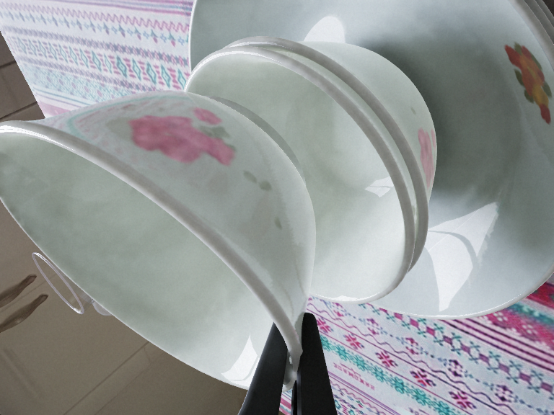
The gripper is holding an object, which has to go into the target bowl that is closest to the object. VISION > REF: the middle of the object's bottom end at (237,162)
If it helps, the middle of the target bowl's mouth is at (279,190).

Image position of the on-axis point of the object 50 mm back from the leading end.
(143,270)
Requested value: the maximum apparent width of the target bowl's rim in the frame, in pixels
281 px
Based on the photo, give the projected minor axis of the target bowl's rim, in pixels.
162 px
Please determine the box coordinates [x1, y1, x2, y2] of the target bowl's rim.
[183, 56, 402, 296]
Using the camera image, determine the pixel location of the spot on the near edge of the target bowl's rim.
(363,133)
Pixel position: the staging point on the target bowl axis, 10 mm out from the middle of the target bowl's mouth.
(262,204)
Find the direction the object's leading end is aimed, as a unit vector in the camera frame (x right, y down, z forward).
[0.50, -0.68, 0.53]
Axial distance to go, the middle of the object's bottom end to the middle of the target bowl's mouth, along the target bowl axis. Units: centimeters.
1.1 cm
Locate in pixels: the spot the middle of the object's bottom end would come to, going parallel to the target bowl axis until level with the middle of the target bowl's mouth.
(259,146)
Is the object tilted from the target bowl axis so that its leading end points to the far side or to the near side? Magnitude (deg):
Far side, 1 degree
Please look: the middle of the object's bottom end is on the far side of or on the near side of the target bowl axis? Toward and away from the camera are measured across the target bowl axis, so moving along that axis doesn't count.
Near side
